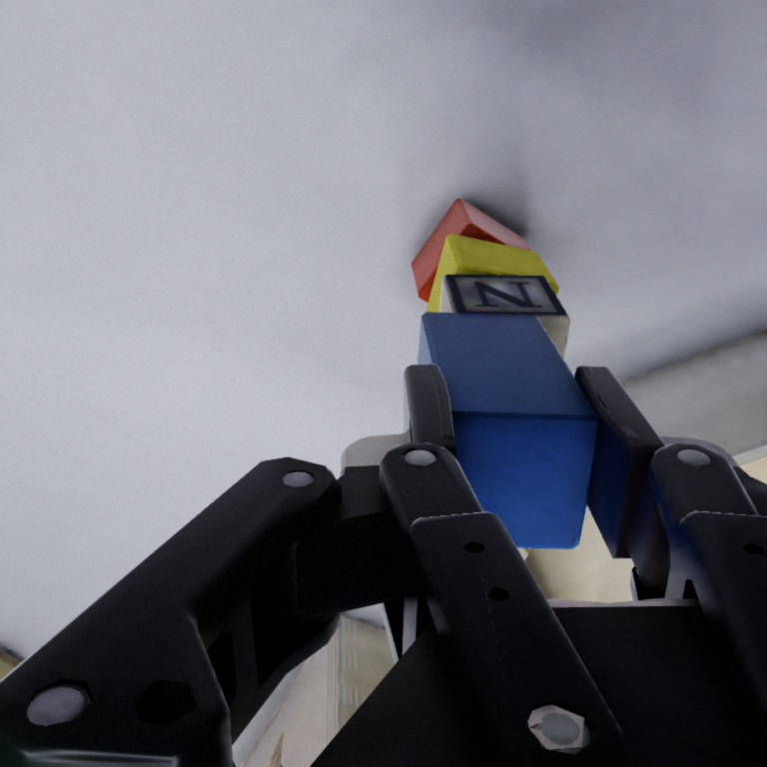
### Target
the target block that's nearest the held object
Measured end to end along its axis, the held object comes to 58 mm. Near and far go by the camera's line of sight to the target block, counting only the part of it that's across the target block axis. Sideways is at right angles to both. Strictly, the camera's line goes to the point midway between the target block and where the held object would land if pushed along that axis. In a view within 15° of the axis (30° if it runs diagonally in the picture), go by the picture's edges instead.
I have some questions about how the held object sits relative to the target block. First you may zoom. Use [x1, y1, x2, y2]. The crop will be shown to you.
[310, 260, 630, 580]
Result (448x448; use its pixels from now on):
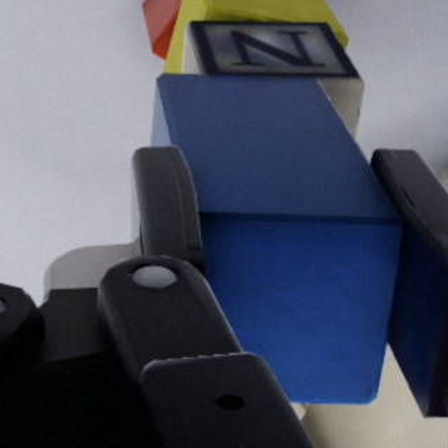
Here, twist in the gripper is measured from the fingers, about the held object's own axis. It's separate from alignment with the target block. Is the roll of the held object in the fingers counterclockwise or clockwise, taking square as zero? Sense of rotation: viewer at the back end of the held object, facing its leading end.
clockwise
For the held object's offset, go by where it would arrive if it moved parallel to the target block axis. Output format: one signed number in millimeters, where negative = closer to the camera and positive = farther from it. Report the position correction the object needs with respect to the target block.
5.7
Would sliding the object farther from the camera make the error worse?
No
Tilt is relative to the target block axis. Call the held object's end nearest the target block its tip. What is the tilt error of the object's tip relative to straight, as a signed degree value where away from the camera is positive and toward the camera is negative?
+5°
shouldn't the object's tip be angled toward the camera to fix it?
yes
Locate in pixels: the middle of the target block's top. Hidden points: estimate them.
[276, 151]
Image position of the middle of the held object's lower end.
[230, 151]
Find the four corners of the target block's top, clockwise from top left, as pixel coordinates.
[203, 76], [367, 79], [343, 221], [190, 219]
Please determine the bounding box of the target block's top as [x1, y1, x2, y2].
[190, 76, 367, 221]
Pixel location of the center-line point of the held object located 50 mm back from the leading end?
[276, 285]
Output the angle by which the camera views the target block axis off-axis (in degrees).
30°
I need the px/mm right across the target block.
5.5
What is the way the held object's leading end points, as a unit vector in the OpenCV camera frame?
[-0.03, -0.40, 0.92]
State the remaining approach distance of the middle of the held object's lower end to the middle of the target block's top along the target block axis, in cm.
0.42 cm
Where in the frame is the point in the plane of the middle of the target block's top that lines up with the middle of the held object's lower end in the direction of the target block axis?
[226, 140]
